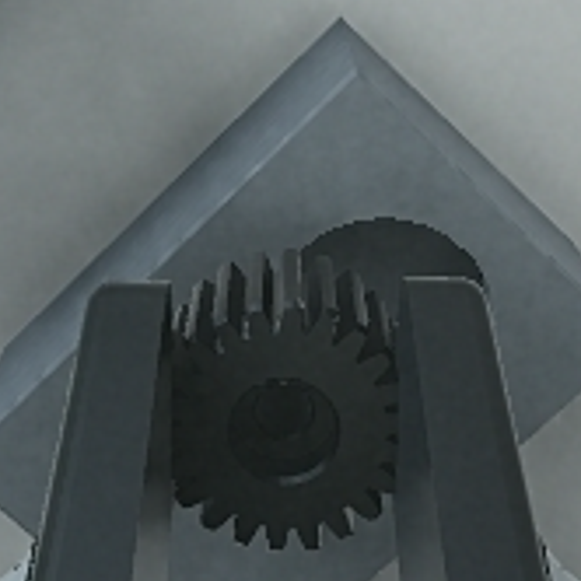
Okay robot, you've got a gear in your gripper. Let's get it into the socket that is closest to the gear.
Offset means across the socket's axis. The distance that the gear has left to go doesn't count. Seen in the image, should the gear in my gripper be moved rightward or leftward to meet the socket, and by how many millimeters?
Rightward, 10 mm

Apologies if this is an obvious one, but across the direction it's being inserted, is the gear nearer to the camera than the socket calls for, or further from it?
nearer

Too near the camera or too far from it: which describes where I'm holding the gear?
Too near the camera.

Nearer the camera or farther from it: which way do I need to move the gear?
Farther from it.
